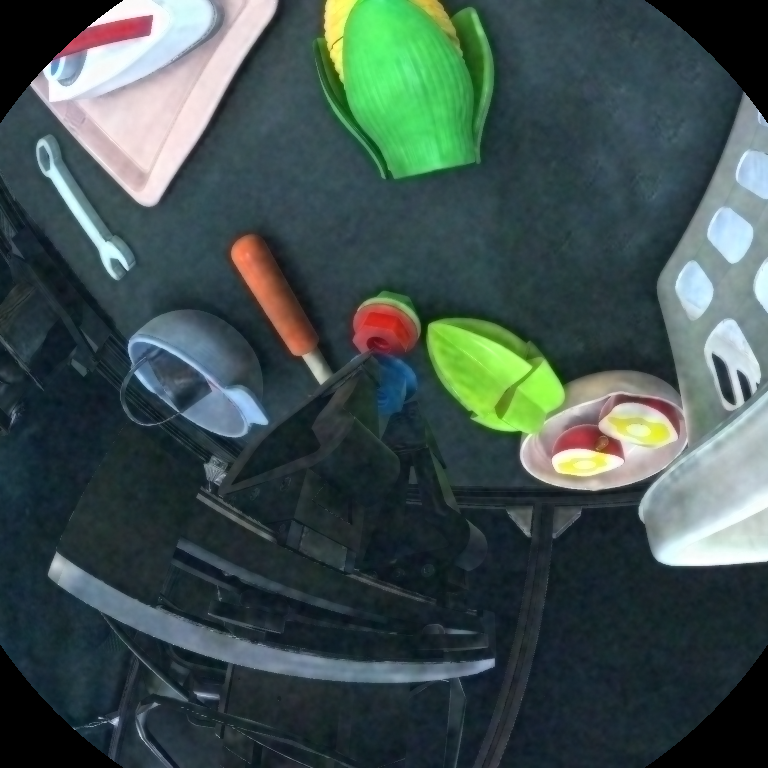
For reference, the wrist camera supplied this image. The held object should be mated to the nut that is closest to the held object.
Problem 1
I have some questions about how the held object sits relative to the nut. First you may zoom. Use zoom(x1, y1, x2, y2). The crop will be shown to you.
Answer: zoom(330, 320, 450, 440)
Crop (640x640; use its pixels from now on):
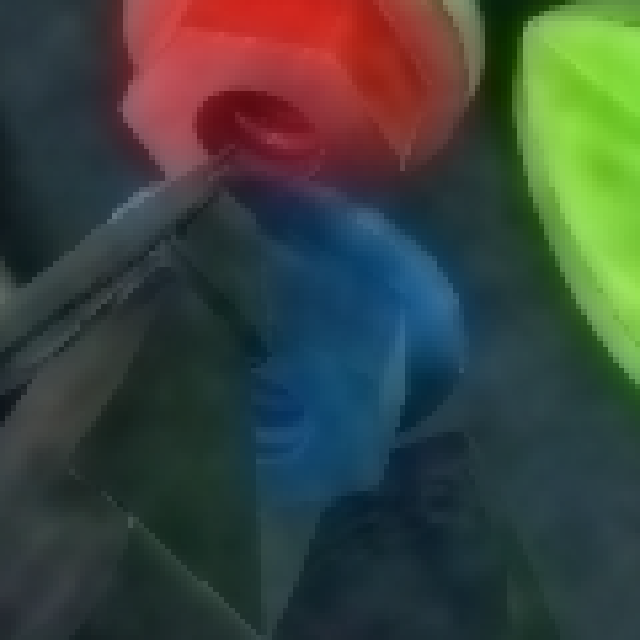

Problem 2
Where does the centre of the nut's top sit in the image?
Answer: [258, 140]

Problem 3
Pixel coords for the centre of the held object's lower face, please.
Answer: [278, 307]

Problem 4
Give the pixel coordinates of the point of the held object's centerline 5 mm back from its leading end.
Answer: [264, 347]

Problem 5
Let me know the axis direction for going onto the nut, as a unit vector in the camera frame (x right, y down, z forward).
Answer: [0.28, -0.76, 0.58]

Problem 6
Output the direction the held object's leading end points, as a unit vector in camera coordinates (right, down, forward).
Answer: [0.25, -0.73, 0.64]

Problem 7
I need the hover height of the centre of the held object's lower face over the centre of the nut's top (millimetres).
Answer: 13.0 mm

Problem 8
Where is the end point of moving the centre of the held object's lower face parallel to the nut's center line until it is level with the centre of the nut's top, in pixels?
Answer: [317, 204]

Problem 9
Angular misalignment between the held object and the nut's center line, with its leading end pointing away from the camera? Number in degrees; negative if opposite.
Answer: 4

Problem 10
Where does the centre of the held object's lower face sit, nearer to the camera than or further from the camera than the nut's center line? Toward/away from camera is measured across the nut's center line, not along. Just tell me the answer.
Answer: Further
